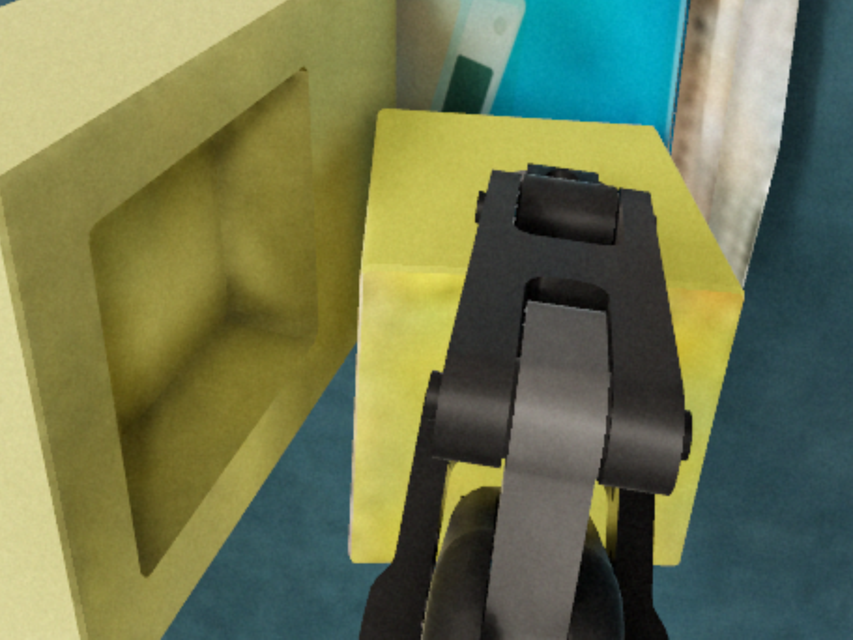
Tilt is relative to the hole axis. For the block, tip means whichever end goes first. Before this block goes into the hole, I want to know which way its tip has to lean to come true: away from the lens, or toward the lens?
Away from the lens
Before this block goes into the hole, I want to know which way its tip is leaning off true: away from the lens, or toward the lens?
Toward the lens
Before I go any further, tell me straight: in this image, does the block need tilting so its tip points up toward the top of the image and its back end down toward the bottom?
Yes
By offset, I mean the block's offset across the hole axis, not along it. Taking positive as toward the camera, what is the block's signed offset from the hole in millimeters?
-31.5 mm
